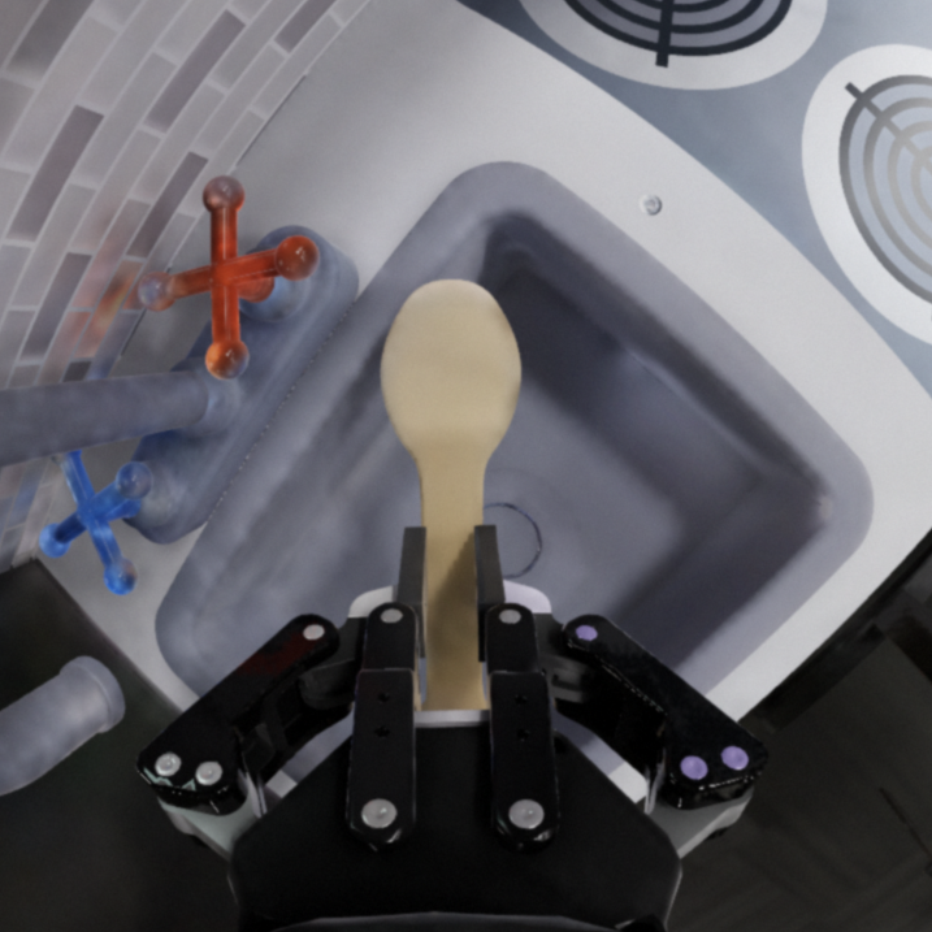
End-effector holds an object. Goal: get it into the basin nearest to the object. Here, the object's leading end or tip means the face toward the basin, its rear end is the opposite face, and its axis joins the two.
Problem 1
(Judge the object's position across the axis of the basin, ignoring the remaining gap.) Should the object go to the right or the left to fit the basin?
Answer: It should go to the left.
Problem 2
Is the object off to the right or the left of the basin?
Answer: It's off to the right.
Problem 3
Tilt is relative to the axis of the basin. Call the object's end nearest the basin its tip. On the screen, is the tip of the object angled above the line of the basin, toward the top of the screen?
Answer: No
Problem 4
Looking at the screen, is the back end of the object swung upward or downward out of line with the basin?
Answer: upward
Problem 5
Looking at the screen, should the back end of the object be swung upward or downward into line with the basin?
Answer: downward
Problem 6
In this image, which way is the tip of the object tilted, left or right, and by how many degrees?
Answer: Left, 12 degrees
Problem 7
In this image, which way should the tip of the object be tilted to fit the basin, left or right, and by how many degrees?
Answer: Right, 12 degrees
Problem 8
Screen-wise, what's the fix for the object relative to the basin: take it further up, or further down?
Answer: Take it further down on the screen.
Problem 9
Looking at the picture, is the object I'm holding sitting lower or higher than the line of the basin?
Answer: higher
